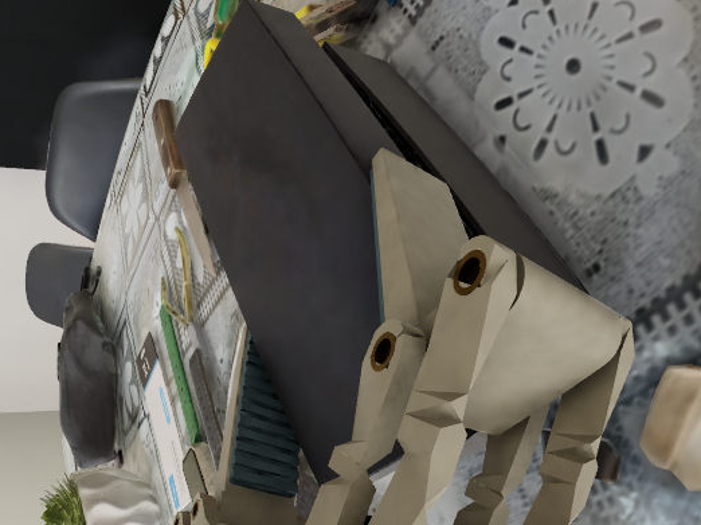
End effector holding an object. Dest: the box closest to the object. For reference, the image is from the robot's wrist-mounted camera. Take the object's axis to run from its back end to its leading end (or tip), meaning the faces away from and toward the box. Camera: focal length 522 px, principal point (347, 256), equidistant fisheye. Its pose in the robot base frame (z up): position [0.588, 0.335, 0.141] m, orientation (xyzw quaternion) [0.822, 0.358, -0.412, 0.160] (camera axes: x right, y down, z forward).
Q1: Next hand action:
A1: Tilt the object's back end 6.2° further from the camera, pivoting on its leading end. Roll it 4.8° anticlockwise, as seen from its back end. Shift the object 4.6 mm nearer to the camera. Then guide it straight on.
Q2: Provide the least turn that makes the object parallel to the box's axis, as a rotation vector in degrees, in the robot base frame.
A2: [3, -5, 0]
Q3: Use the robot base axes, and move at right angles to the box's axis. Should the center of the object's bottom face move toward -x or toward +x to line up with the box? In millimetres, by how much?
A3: 3.8 mm +x
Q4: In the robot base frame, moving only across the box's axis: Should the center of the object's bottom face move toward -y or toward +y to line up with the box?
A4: +y
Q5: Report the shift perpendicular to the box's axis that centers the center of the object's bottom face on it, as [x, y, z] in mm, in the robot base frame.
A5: [3.8, 2.7, 0.0]
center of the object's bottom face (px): (331, 218)
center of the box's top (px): (369, 223)
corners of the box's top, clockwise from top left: (325, 37), (575, 350), (424, 475), (263, 160)
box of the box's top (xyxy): [263, 37, 575, 475]
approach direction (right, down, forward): [0.79, 0.03, 0.61]
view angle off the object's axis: 48.3°
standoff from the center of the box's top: 11.6 mm
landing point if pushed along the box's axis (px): (360, 221)
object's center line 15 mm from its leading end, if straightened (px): (290, 214)
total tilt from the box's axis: 6.3°
